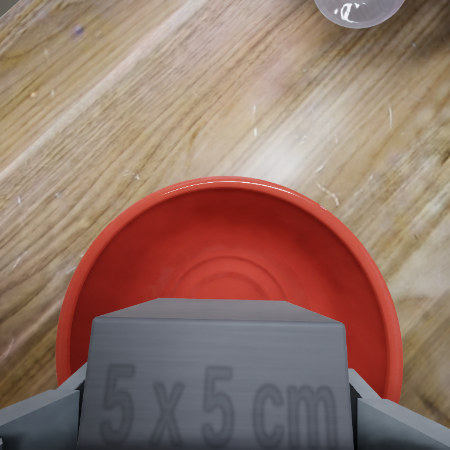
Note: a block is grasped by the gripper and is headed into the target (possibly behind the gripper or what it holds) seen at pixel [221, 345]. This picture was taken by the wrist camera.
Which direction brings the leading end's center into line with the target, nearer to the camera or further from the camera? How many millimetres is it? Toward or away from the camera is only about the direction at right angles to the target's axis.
nearer, 2.8 mm
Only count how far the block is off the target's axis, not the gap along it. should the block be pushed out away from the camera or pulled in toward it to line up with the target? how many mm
pulled in toward the camera, 2.8 mm
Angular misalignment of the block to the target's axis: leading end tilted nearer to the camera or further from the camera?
further
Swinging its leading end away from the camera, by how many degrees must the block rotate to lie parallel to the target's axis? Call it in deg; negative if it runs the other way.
-6
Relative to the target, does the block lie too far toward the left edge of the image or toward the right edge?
It lies too far toward the right edge.
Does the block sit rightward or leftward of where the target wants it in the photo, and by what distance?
Rightward, 1.4 mm
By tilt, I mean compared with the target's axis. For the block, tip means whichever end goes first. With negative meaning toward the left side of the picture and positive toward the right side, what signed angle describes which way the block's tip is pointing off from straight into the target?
-2°
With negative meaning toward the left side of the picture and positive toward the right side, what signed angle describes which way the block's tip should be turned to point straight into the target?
+2°
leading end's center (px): (220, 369)
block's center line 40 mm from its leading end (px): (216, 428)
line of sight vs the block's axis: 18 deg
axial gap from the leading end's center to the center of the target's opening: 18.4 mm
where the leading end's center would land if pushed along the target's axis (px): (223, 351)
